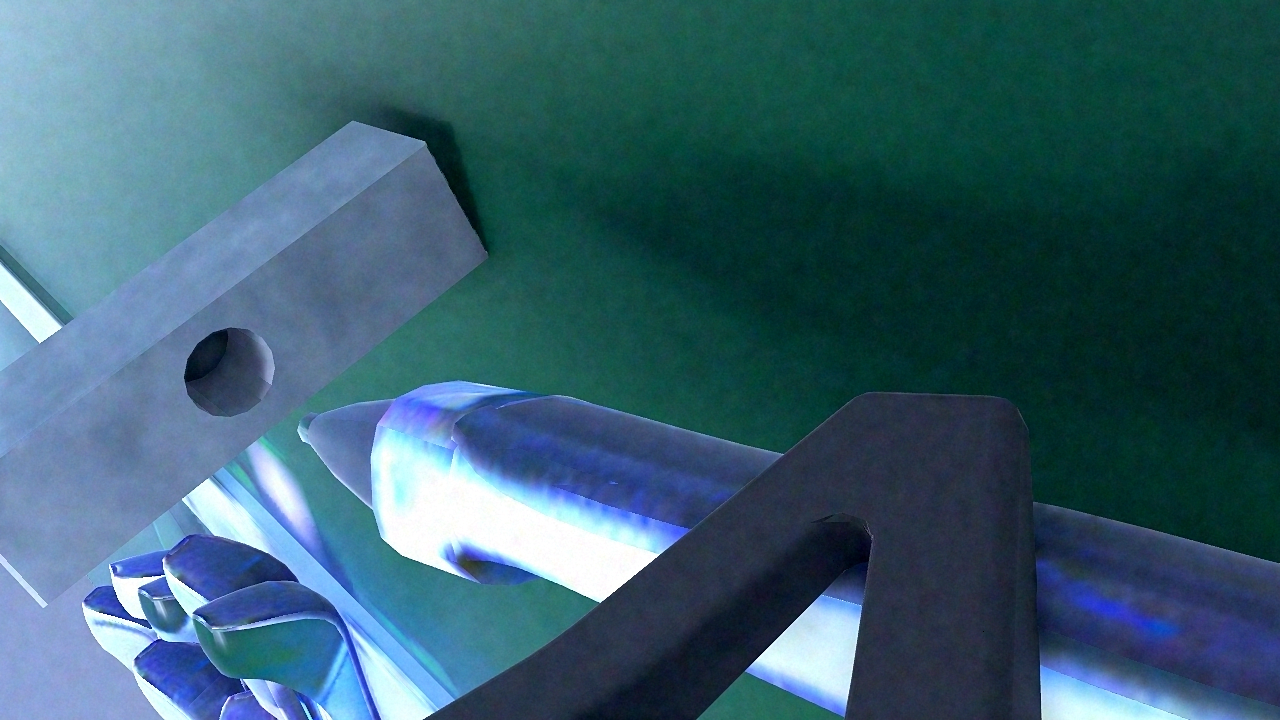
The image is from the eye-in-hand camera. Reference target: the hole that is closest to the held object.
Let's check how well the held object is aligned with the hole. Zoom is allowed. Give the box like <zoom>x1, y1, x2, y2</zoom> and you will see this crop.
<zoom>70, 190, 600, 720</zoom>
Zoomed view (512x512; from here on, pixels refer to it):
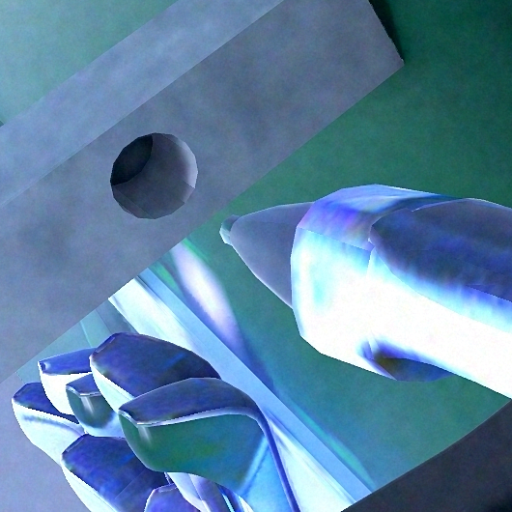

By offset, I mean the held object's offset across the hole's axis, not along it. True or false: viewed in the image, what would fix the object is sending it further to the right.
True

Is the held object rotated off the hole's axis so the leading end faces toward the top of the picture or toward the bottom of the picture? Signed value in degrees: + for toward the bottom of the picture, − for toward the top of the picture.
7

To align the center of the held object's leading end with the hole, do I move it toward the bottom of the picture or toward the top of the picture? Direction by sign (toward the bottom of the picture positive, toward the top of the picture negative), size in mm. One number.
1.7

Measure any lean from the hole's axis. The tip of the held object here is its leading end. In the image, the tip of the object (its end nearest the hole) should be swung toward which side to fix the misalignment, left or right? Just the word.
right
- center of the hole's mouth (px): [154, 176]
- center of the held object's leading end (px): [228, 228]
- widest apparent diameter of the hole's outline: 91 px
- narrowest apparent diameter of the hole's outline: 81 px
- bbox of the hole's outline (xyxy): [111, 133, 196, 218]
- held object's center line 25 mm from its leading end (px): [323, 258]
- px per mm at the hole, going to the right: 6.1
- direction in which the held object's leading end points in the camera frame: [-0.66, -0.12, 0.74]
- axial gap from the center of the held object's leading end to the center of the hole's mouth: 33.2 mm
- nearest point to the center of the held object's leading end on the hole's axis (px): [239, 237]
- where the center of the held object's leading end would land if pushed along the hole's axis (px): [144, 168]
